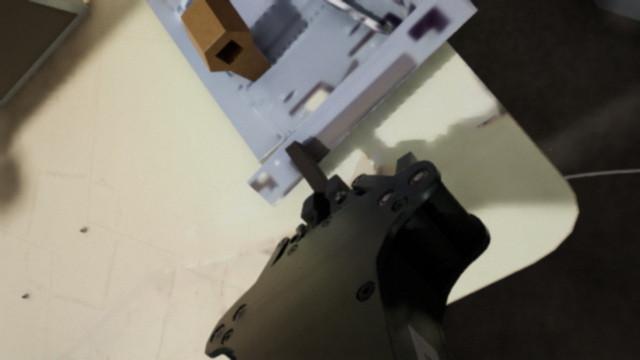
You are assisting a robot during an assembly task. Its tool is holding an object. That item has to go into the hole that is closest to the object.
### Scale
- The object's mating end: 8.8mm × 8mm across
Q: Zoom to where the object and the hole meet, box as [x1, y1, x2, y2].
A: [170, 0, 420, 250]
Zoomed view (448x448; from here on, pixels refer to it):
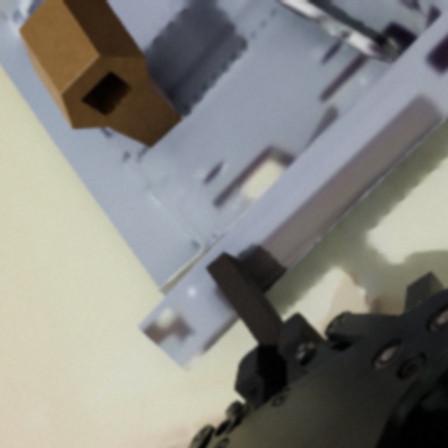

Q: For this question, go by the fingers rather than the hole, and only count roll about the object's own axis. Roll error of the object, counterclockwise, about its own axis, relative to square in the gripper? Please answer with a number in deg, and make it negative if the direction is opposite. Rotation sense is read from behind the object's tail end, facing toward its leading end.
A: -1

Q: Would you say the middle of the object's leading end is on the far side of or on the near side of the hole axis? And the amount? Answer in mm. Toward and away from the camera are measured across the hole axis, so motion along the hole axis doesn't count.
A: Far side, 3.6 mm

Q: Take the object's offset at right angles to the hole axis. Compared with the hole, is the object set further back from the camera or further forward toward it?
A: Further back

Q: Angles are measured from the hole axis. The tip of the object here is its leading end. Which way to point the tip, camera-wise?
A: Toward the camera.

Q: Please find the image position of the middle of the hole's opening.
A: [108, 94]

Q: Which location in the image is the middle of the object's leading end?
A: [221, 262]

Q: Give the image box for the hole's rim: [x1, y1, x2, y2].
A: [80, 70, 135, 116]

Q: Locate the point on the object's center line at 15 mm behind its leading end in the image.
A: [247, 300]

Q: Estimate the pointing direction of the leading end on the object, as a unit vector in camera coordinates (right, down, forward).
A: [-0.54, -0.78, 0.32]

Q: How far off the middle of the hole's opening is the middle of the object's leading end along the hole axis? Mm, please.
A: 65.7 mm

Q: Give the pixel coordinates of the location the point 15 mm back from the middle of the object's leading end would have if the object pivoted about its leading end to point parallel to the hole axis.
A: [248, 302]

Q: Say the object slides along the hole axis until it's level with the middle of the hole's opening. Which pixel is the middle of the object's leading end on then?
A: [113, 100]
